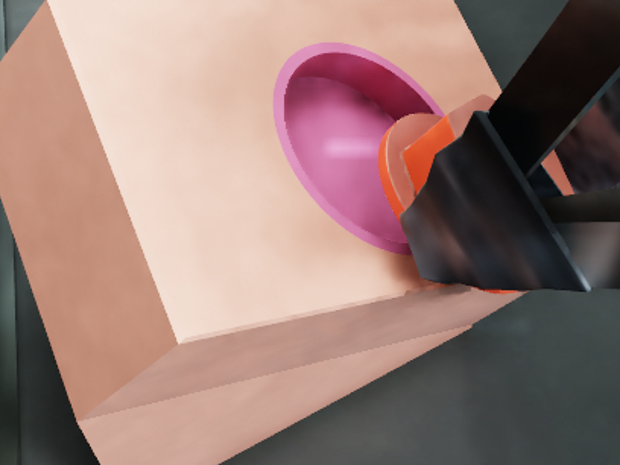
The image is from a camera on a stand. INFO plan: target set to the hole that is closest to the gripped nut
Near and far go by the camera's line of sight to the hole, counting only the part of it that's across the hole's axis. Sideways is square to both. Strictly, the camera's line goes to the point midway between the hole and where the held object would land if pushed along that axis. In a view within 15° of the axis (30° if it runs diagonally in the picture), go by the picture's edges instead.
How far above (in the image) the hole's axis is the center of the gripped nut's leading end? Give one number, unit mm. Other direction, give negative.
-16.5

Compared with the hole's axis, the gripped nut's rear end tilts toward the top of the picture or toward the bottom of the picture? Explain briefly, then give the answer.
Leading end at (458,205)
10 mm back along its center line: (498,172)
If it were straight, that would be at (498,177)
The difference has a component of 3.1 px toward the top of the picture
At about 6.29 px/mm, that's 3.1 / 6.29 = 0.5 mm
Its rear end leans asin(0.5 / 10) = 3° that way, so its leading end points toward the bottom of the picture
Answer: Up

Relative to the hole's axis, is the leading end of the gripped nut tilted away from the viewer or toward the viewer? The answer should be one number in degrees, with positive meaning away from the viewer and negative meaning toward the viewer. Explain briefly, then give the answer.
If it were straight, the gripped nut would be seen about 52° from end-on
It's seen about 57° from end-on
Its rear end leans 57 - 52 = 5° away from the viewer, so its leading end points toward the viewer
Answer: -5
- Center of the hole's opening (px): (375,144)
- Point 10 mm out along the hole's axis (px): (411,115)
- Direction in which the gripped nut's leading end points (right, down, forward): [-0.50, 0.58, 0.64]
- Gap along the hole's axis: 6.1 mm
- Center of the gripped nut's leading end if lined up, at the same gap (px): (397,126)
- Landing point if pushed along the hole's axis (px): (434,221)
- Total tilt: 6°
